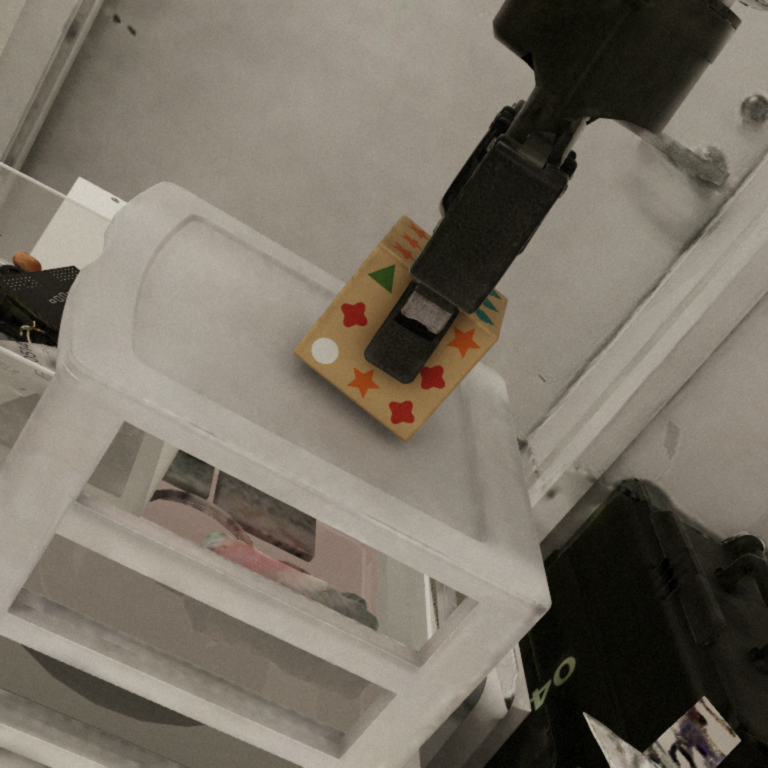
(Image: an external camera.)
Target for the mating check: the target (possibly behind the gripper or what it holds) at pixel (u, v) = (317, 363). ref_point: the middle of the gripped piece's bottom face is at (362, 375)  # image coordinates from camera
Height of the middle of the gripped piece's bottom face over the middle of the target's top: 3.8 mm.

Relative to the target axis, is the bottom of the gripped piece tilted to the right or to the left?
Left
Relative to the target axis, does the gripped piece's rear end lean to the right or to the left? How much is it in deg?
Right, 4.1°
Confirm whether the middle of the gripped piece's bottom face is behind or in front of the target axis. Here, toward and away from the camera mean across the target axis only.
Behind
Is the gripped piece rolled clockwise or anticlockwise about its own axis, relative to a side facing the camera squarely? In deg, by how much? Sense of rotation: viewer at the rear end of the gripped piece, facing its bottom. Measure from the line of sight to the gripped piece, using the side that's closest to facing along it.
Anticlockwise, 3.6°
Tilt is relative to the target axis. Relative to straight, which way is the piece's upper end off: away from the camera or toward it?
Its upper end is off away from the camera.
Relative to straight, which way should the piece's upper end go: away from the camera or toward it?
Its upper end should go toward the camera.
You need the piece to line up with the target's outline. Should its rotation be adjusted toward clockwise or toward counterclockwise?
It should be adjusted toward counterclockwise.
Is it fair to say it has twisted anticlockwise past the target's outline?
No
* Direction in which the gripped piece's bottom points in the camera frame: [-0.60, 0.71, 0.36]
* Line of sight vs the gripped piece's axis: 68.3°
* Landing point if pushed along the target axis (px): (357, 382)
